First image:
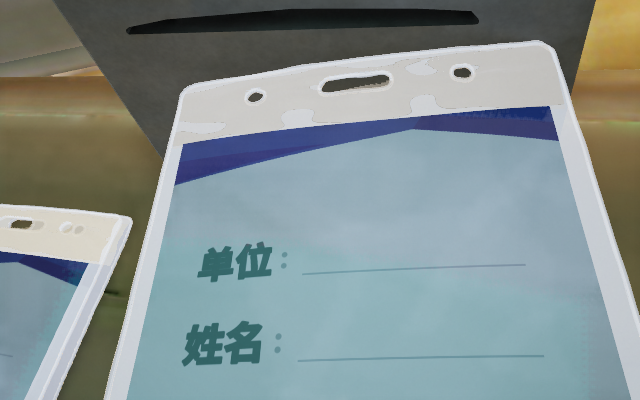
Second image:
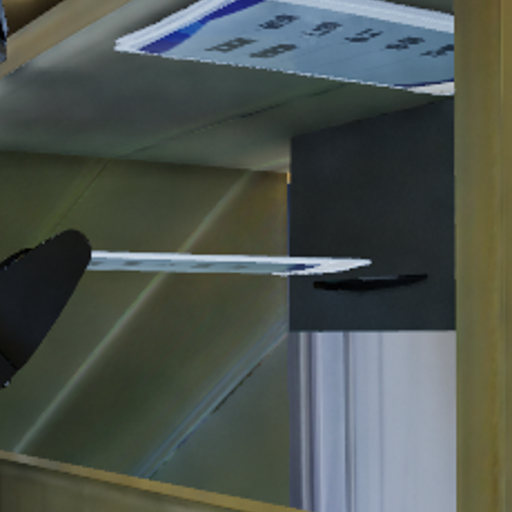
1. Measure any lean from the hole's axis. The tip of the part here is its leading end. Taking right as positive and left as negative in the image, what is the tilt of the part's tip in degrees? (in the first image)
-9°

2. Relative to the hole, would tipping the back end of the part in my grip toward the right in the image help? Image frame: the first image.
No

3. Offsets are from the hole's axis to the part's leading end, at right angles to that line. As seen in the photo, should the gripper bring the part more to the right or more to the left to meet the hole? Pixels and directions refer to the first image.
It should bring it more to the left.

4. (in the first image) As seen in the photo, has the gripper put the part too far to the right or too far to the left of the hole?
It has put it too far to the right.

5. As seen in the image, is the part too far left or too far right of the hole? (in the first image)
Too far right

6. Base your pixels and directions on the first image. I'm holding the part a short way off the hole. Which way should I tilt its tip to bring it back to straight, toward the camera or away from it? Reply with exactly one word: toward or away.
toward

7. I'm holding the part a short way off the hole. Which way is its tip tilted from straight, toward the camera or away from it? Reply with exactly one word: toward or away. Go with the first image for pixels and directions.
away
